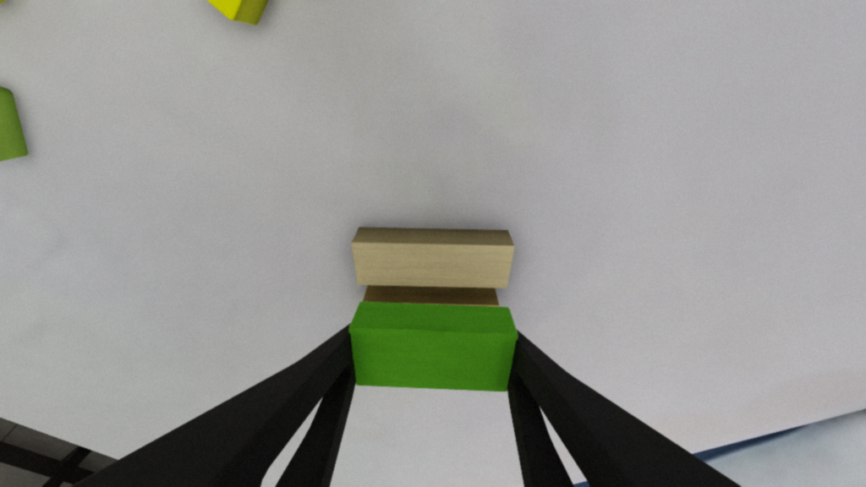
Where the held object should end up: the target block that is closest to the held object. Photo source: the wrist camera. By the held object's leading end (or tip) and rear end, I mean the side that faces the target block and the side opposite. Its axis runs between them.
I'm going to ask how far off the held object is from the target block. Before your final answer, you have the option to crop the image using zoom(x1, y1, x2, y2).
zoom(260, 150, 580, 470)
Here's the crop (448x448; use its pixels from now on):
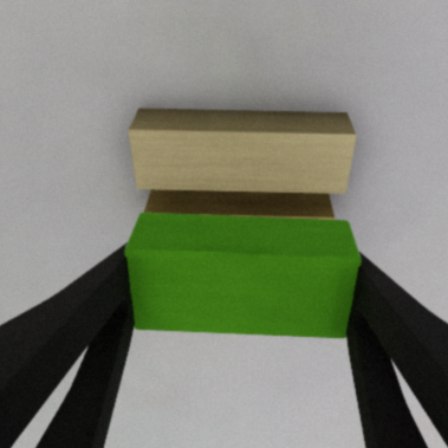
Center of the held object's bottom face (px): (242, 255)
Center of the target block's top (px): (241, 163)
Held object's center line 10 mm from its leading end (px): (241, 282)
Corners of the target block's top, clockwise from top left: (126, 129), (357, 134), (346, 194), (136, 190)
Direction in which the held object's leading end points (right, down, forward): [0.03, -0.43, 0.90]
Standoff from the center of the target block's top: 30.2 mm
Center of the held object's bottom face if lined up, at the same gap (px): (239, 229)
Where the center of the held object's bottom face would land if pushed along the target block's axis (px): (244, 187)
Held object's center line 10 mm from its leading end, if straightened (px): (242, 285)
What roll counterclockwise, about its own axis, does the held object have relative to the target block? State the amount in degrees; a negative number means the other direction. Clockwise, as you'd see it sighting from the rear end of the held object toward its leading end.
0
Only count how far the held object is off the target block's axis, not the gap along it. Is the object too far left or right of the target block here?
right
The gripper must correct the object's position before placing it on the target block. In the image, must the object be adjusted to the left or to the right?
To the left
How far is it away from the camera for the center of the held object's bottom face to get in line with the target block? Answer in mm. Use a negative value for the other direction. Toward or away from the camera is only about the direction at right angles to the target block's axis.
-10.0
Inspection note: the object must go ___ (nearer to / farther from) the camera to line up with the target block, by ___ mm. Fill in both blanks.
Nearer to, 10.0 mm
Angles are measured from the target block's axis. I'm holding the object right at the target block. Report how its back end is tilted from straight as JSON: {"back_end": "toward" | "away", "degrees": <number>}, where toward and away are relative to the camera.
{"back_end": "toward", "degrees": 6}
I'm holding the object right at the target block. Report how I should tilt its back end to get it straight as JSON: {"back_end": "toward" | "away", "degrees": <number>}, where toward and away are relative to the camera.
{"back_end": "away", "degrees": 6}
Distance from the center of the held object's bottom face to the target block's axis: 10.0 mm
